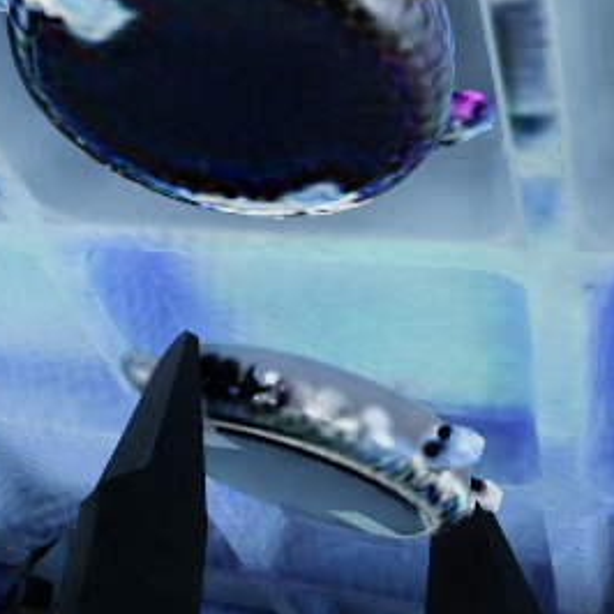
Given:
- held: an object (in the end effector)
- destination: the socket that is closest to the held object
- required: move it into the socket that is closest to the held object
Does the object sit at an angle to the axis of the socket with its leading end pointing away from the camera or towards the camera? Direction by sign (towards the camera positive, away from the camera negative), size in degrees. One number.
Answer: +8

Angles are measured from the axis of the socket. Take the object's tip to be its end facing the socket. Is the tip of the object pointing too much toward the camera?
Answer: Yes

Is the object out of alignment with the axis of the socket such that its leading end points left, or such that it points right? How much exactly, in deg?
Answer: right, 6 degrees

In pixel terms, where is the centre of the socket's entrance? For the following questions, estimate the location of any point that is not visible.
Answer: [323, 377]

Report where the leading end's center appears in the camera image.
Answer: [318, 399]

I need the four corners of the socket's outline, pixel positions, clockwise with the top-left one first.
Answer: [62, 243], [528, 276], [546, 492], [187, 445]

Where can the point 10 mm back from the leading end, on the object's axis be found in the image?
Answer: [296, 467]

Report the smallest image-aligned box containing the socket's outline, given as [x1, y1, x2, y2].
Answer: [62, 243, 546, 492]

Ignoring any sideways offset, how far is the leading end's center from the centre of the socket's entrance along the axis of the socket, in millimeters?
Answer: 4 mm

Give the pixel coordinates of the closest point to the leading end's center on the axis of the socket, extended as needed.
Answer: [318, 401]

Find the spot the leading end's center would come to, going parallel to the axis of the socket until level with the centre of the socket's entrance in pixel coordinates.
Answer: [323, 375]
